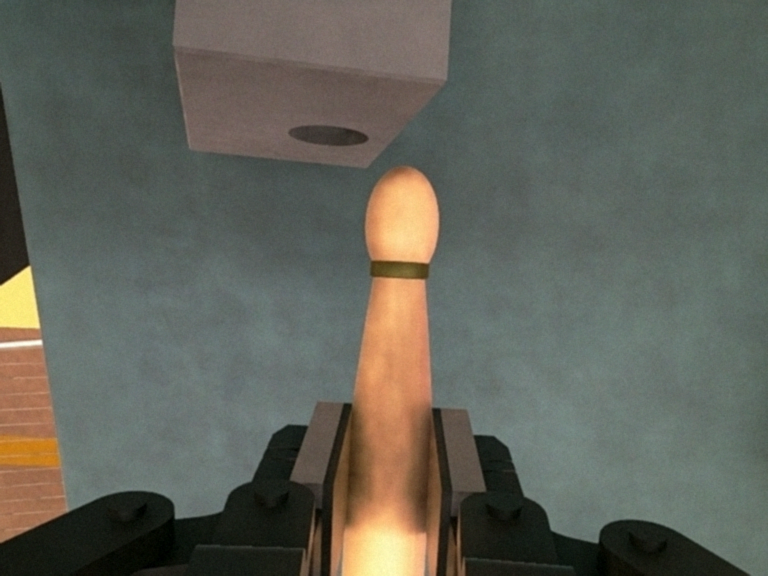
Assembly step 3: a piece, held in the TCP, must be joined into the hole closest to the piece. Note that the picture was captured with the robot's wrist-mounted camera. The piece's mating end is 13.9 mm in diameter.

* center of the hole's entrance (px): (328,136)
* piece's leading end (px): (405,166)
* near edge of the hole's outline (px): (326,125)
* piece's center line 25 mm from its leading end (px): (397,299)
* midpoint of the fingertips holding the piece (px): (389,468)
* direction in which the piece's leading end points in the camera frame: [0.06, -1.00, -0.01]
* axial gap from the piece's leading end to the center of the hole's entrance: 8.4 mm
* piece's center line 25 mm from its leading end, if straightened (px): (397,299)
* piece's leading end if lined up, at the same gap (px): (325,176)
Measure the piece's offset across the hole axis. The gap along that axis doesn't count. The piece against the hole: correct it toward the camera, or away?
away
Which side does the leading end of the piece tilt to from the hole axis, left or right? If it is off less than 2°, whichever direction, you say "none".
none
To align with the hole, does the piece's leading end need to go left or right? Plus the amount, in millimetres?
15.4 mm left
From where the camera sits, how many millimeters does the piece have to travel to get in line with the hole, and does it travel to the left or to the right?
15.4 mm, to the left
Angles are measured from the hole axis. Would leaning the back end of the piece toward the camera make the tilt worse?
No
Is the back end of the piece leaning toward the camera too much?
No
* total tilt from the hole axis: 3.8°
